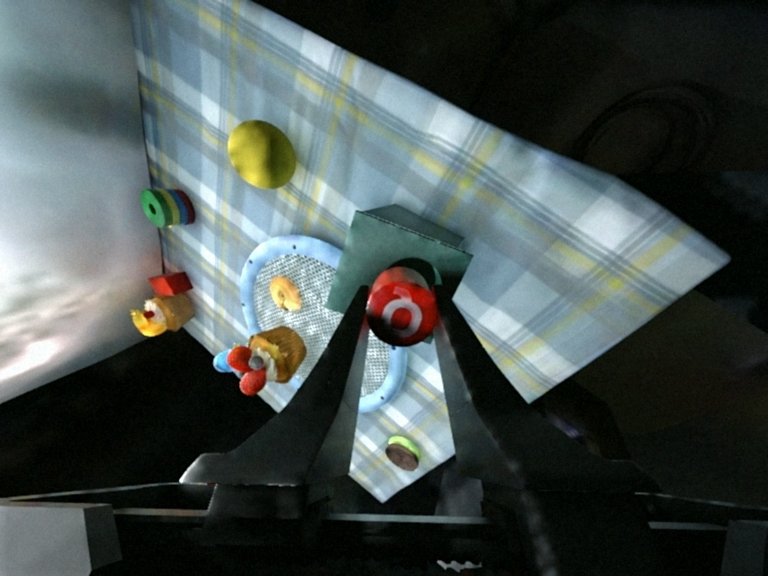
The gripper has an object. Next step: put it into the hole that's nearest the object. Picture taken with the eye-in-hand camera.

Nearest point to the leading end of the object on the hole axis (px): [410, 288]
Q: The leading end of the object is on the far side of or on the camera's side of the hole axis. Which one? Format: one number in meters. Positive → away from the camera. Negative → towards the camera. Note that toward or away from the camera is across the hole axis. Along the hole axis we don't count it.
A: 0.0016
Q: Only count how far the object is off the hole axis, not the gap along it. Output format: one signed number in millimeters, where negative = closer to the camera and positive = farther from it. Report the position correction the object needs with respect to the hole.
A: -1.6
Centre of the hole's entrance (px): [410, 288]
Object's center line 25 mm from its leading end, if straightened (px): [402, 312]
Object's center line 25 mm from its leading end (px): [401, 312]
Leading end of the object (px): [400, 294]
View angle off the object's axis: 19 deg
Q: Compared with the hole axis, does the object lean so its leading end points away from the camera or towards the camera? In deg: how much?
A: 0 deg
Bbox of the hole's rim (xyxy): [379, 257, 441, 316]
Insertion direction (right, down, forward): [0.02, -0.29, 0.96]
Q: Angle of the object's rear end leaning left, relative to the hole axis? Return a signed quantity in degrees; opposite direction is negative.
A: 1
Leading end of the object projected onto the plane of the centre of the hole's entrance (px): [399, 293]
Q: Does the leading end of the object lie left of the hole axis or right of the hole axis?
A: Left
